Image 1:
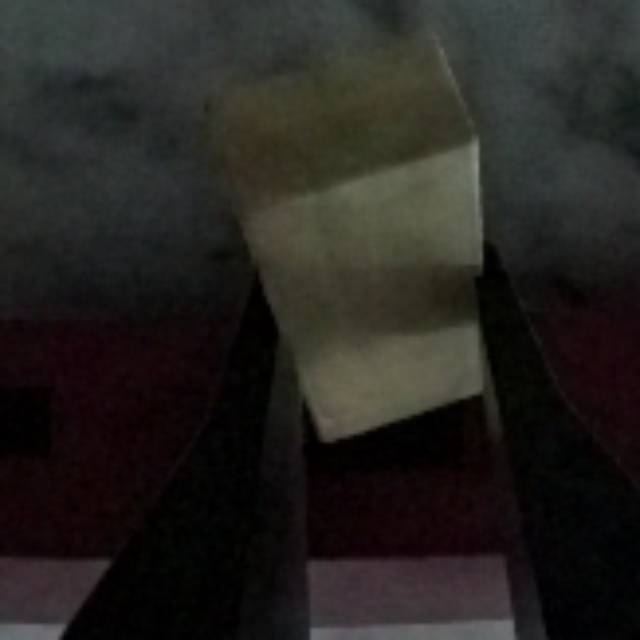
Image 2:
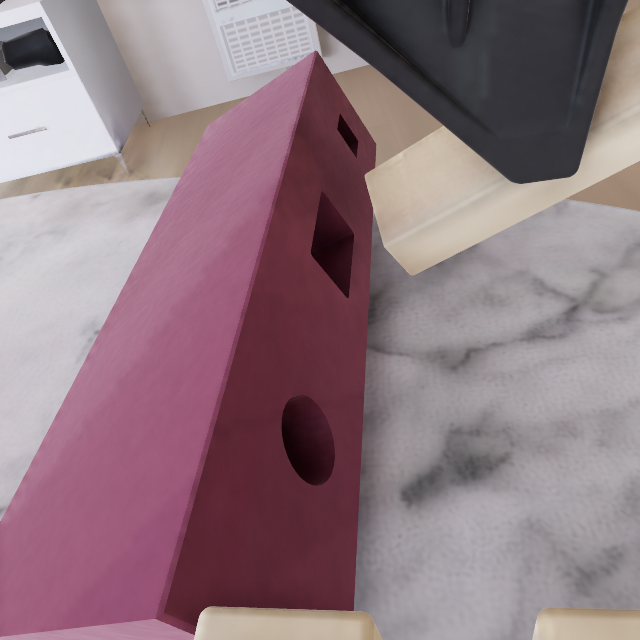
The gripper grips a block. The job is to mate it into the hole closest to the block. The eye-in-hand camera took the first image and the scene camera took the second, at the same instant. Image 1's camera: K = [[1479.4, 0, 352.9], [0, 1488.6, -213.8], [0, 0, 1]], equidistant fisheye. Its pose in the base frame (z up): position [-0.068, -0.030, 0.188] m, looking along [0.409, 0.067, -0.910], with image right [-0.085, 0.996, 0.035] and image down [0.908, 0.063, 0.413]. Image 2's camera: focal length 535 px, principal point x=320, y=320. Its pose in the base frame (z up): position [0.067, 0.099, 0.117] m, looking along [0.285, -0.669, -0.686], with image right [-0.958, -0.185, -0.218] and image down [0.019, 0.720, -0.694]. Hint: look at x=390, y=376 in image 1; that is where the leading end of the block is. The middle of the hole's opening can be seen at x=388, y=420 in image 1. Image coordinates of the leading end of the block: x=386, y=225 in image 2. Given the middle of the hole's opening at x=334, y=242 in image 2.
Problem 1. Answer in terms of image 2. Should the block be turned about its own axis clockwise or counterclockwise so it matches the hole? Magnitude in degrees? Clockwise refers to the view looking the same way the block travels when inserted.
Clockwise, 15 deg
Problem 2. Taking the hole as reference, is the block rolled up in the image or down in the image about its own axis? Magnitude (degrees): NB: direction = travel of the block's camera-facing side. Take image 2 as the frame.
Down, 15 deg
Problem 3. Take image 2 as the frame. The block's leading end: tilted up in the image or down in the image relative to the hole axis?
Down
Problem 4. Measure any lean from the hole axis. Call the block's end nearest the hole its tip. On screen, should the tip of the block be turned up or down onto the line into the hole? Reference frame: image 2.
up
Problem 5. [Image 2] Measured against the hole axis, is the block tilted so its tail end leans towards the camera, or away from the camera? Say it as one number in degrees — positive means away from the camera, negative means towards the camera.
+4
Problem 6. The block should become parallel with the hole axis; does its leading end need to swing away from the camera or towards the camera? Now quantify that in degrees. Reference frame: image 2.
Away, 4 deg
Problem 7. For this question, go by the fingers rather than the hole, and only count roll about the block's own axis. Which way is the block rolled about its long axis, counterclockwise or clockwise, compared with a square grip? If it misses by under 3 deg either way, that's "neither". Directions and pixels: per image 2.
Counterclockwise
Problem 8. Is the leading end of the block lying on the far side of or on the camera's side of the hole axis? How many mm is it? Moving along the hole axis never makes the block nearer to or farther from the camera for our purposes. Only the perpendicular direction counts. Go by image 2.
Far side, 1 mm
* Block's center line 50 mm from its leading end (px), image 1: x=359, y=227
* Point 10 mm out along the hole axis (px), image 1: x=390, y=397
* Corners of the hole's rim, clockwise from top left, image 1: x=298, y=373, x=473, y=367, x=480, y=466, x=299, y=472
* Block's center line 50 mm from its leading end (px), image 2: x=600, y=104
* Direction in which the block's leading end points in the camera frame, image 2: [-0.82, 0.42, 0.40]
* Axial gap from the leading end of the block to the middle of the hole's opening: 14 mm
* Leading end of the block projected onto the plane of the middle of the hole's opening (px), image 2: x=338, y=248
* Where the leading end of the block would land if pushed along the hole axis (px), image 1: x=387, y=408
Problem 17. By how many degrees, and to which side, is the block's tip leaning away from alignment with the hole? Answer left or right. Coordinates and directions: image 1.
5 degrees, right
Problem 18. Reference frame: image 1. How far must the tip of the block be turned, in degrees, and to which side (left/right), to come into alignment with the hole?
5 degrees, left
